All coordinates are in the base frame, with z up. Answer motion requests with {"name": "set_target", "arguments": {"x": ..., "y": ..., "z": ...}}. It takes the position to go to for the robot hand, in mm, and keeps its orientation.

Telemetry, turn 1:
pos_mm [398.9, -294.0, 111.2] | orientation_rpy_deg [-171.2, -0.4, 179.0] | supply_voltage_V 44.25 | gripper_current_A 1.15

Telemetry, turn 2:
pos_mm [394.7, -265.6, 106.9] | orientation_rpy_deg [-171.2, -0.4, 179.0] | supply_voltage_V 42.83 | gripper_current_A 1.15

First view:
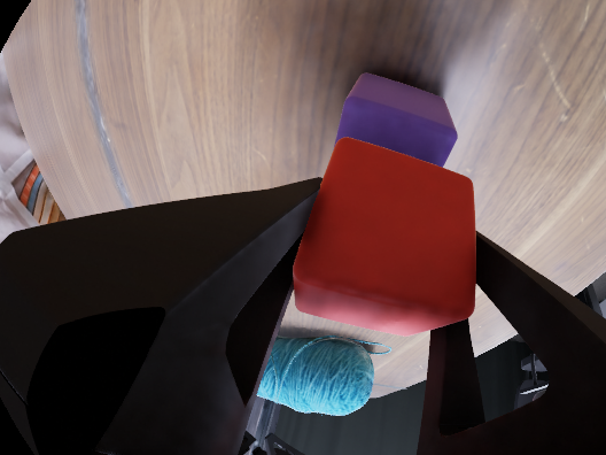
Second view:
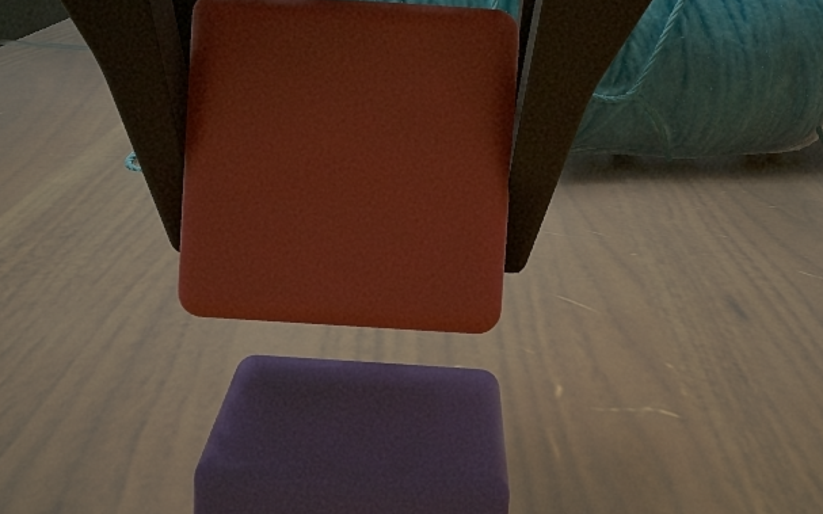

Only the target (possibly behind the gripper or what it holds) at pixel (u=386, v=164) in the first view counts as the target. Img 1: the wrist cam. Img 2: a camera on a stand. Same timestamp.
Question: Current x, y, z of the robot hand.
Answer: [394.7, -265.6, 106.9]
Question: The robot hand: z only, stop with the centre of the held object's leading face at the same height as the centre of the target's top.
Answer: {"name": "set_target", "arguments": {"x": 394.7, "y": -265.6, "z": 92.8}}
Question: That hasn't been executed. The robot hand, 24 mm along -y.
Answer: {"name": "set_target", "arguments": {"x": 394.7, "y": -289.6, "z": 106.9}}
